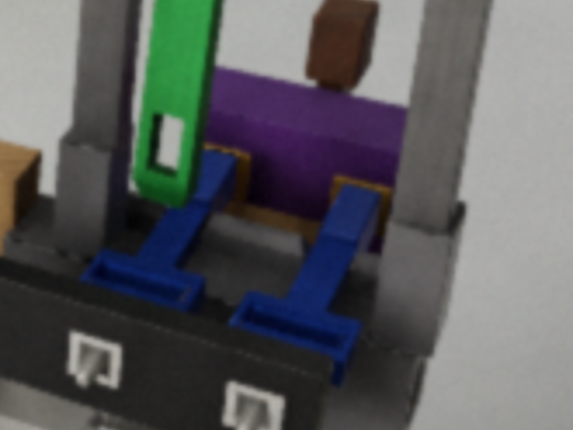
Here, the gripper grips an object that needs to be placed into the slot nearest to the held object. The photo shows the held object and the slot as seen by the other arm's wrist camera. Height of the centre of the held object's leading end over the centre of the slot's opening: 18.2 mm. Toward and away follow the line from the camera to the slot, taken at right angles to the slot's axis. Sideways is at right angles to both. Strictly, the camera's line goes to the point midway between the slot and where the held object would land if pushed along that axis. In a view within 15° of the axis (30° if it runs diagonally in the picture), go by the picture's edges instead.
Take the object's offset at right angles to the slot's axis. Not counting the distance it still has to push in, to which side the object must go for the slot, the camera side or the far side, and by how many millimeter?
To the camera side, 2 mm.
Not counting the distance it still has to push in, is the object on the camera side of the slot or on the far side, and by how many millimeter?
On the far side, 2 mm.
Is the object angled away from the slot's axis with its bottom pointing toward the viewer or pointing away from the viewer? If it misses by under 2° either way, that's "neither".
Toward
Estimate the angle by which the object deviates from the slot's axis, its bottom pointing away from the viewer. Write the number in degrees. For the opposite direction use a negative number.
-6
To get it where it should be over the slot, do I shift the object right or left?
left
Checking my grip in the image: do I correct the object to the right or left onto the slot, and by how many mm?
Left, 2 mm
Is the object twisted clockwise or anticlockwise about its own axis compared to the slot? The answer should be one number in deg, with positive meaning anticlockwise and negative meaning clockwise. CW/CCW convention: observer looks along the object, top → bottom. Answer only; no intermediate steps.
-10
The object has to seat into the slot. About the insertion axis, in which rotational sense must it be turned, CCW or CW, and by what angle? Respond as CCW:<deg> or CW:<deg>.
CCW:10
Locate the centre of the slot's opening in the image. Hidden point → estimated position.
(141, 280)
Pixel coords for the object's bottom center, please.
(162, 201)
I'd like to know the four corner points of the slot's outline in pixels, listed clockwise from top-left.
(105, 260), (190, 284), (180, 301), (93, 275)
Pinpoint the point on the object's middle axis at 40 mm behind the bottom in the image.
(186, 20)
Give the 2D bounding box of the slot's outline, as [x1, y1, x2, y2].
[93, 260, 190, 301]
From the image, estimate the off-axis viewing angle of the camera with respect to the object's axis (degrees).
66°
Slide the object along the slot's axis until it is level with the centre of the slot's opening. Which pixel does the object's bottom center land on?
(154, 276)
